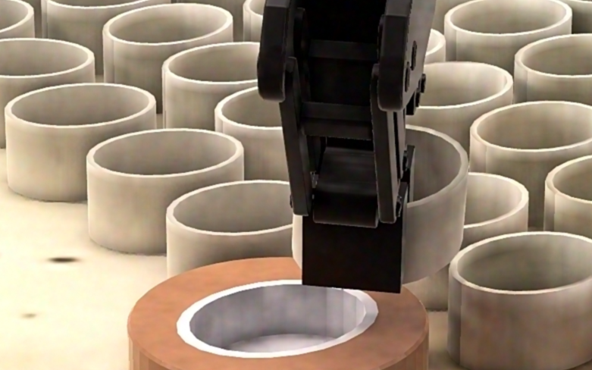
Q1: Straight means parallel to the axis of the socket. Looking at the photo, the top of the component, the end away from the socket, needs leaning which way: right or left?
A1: left
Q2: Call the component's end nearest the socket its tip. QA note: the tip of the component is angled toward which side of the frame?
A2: Left
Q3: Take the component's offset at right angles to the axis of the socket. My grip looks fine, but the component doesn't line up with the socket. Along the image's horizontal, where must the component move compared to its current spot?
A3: To the left of it.
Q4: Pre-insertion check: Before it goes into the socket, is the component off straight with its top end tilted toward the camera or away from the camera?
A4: Its top end is tilted 12.0° toward the camera.
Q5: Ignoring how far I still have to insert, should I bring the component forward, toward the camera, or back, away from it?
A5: I should bring it forward.
